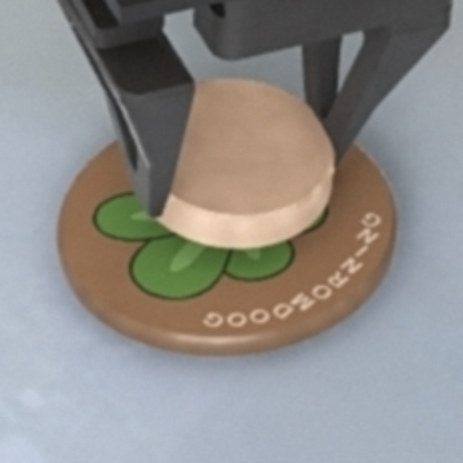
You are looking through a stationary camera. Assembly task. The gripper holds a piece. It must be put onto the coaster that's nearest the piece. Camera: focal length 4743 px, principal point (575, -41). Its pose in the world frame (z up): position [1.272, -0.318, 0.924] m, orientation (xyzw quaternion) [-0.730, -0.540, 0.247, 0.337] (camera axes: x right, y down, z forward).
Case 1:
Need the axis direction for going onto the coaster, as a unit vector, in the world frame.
[0.00, 0.00, -1.00]
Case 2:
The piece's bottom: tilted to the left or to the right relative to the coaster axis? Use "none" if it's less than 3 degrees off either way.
left
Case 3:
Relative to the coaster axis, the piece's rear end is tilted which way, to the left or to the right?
right
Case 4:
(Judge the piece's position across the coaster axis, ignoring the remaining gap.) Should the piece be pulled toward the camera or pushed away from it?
pulled
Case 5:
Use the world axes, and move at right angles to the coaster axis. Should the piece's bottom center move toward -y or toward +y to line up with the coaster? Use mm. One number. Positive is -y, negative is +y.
4
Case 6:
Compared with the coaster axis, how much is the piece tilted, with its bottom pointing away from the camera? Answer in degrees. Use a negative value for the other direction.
2.6
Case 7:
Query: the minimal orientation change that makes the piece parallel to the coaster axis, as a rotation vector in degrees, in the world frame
[6, -4, 0]
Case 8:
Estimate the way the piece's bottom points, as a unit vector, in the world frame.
[-0.07, -0.10, -0.99]
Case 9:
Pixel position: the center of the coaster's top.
(226, 218)
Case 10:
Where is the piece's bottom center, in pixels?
(232, 180)
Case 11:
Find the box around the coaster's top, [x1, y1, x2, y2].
[59, 104, 395, 338]
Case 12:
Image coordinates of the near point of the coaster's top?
(234, 338)
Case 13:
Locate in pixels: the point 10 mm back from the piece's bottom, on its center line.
(234, 155)
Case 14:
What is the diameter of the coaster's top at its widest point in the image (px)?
337
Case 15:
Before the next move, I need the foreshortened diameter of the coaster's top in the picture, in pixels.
232
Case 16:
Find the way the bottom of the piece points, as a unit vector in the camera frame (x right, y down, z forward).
[-0.12, 0.73, 0.67]
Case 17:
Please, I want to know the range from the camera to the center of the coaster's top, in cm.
136.6 cm
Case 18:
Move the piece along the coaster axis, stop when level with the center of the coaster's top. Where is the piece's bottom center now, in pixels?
(233, 194)
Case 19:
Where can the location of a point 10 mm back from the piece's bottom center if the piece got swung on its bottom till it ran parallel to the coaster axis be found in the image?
(231, 154)
